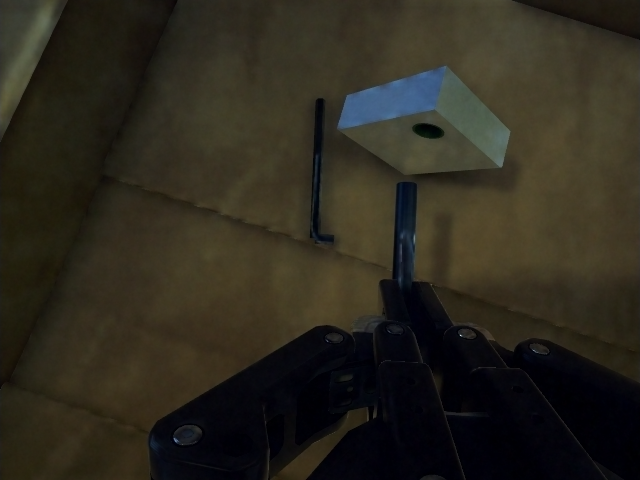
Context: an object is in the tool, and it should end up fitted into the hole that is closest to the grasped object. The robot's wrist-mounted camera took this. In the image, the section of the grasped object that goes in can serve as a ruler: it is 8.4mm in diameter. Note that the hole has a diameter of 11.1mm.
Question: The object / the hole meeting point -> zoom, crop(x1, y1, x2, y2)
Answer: crop(350, 110, 530, 290)
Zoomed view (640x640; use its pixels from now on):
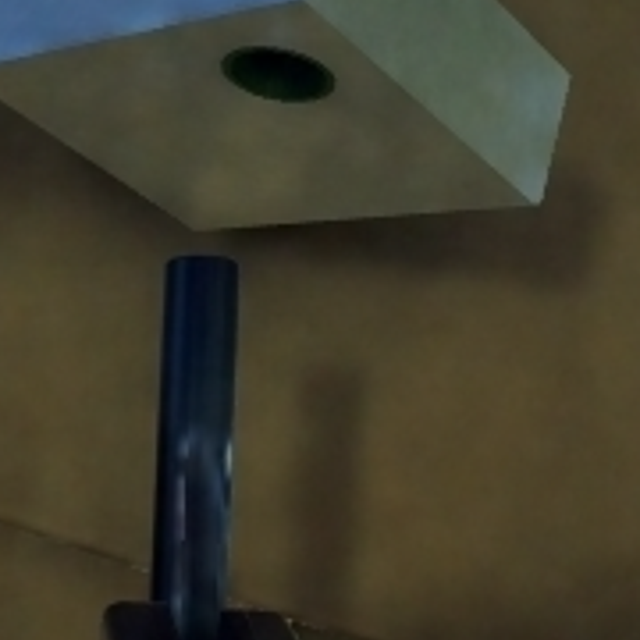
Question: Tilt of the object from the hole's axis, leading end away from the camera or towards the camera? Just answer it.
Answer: towards
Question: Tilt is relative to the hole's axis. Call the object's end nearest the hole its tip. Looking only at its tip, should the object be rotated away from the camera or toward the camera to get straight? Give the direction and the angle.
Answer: Away from the camera, 5°
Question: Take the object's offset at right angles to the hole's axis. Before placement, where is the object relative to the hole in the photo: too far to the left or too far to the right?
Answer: It's too far to the left.
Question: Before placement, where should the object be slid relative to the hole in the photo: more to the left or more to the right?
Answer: It should be slid more to the right.
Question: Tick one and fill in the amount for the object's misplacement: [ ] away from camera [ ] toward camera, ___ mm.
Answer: Away from camera, 1.6 mm
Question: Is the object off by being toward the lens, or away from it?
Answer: Away from the lens, 1.6 mm.
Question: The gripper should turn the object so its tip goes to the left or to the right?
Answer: So the tip goes to the right.
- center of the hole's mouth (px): (277,75)
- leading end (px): (202,262)
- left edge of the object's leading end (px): (164,261)
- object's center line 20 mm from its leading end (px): (195,439)
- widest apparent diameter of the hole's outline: 100 px
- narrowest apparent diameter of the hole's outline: 45 px
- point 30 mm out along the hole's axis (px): (211,321)
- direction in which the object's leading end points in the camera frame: [0.06, -0.99, 0.10]
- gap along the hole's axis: 23.1 mm
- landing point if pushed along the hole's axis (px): (252,76)
